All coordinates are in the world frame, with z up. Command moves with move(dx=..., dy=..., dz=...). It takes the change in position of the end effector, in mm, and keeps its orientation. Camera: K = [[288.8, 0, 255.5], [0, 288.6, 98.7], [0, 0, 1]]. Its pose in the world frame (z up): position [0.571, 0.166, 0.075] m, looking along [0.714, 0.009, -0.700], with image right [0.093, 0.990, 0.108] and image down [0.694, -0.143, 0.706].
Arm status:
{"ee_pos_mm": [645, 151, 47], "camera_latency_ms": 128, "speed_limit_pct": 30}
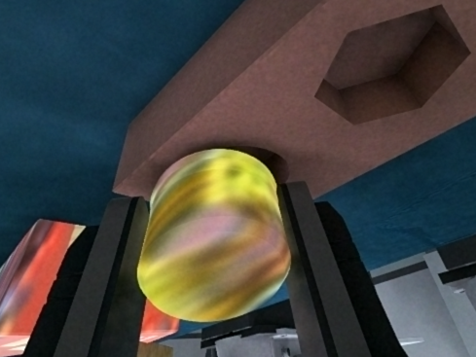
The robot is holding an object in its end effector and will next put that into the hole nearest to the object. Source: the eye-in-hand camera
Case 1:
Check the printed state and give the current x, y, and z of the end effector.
[645, 151, 47]
